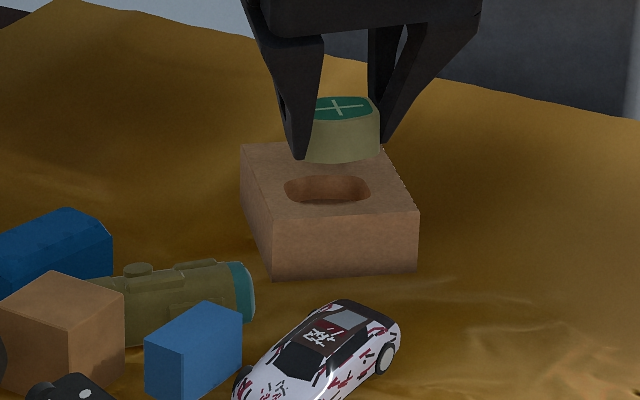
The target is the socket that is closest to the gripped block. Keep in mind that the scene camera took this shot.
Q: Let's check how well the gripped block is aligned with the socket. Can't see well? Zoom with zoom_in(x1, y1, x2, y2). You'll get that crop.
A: zoom_in(250, 100, 420, 270)
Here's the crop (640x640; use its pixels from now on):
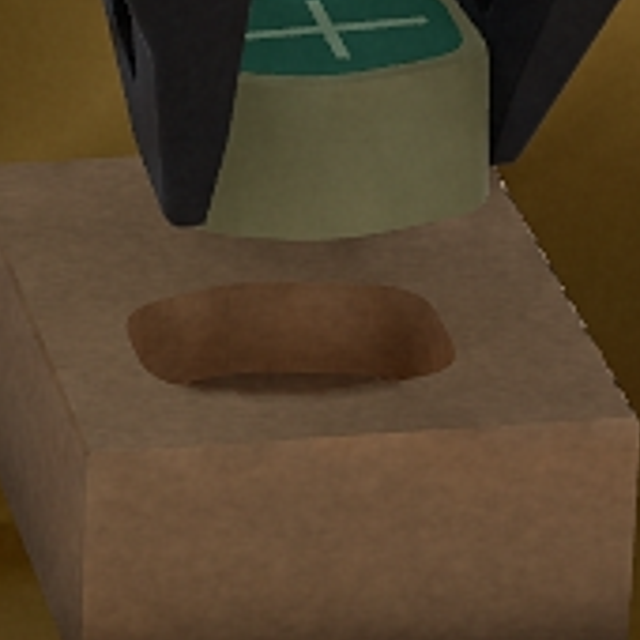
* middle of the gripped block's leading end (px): [324, 184]
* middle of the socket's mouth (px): [289, 337]
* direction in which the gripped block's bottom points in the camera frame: [0.01, 0.90, 0.44]
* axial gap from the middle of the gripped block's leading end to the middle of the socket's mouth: 15.1 mm
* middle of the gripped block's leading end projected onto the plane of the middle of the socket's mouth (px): [318, 326]
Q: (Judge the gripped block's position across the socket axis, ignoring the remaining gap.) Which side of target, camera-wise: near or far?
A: Far.
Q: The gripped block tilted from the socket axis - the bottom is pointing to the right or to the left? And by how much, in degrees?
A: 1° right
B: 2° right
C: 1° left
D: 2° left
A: B
